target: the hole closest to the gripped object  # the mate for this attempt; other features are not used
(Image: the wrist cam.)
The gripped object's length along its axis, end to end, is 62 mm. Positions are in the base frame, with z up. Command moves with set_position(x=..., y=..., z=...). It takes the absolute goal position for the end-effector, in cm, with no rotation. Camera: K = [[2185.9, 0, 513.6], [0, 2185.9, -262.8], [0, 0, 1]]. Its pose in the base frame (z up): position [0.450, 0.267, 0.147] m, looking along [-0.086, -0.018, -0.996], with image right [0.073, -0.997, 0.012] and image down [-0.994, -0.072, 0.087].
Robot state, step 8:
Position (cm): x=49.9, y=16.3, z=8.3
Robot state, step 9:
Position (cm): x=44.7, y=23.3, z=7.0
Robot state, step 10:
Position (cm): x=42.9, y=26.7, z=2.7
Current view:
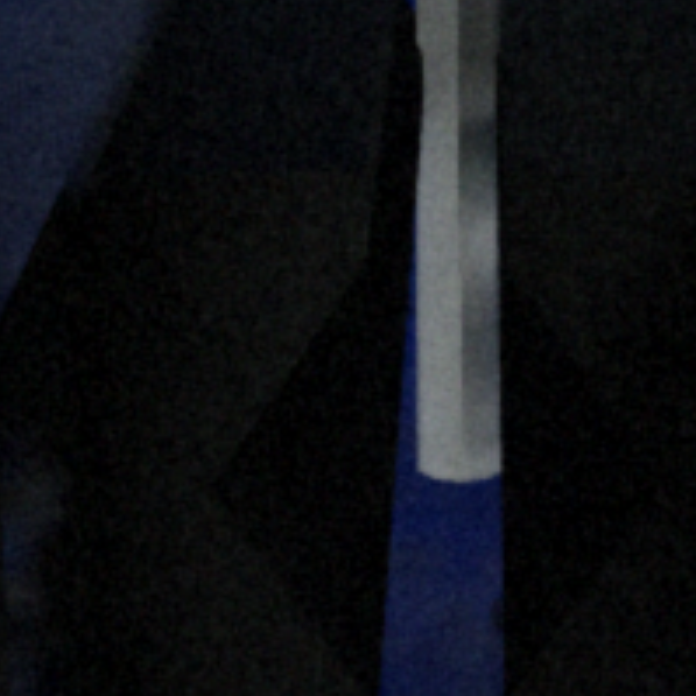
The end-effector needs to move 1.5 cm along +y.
set_position(x=42.9, y=28.2, z=2.7)
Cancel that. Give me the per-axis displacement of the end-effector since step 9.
x=-1.8, y=3.4, z=-4.3
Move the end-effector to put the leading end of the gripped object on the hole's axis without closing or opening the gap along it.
set_position(x=43.0, y=26.2, z=3.1)
